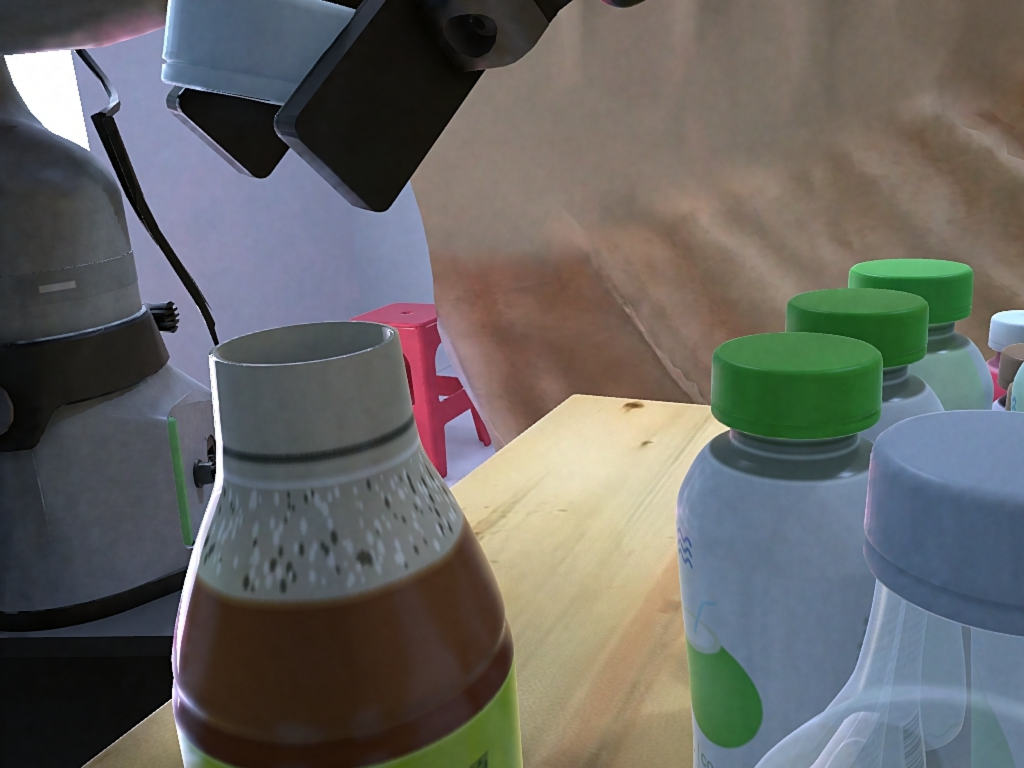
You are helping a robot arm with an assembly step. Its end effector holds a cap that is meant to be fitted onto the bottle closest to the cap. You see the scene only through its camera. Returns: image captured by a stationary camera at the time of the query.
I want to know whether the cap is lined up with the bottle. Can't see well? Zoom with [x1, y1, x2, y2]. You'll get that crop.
[80, 0, 580, 500]
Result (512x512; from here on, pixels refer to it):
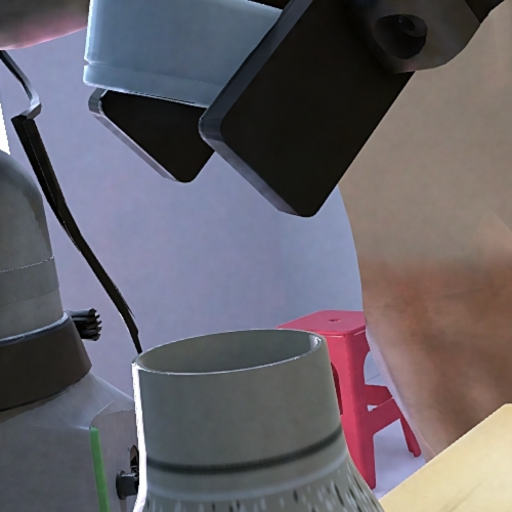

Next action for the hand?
Tilt the cap's rear end 14° to the left, pivoting on its bottom. Shift the cap 1.2 mm to the left and 13.2 mm toward the viewer. Then guide it straight on.
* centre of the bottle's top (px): (231, 349)
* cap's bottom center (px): (206, 106)
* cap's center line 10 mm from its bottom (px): (212, 44)
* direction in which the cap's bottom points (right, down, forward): [-0.17, 0.96, 0.24]
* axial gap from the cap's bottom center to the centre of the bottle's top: 39.4 mm
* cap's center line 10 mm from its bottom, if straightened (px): (197, 43)
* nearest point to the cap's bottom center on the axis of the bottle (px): (198, 104)
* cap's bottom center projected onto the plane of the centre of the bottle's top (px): (235, 333)
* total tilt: 14°
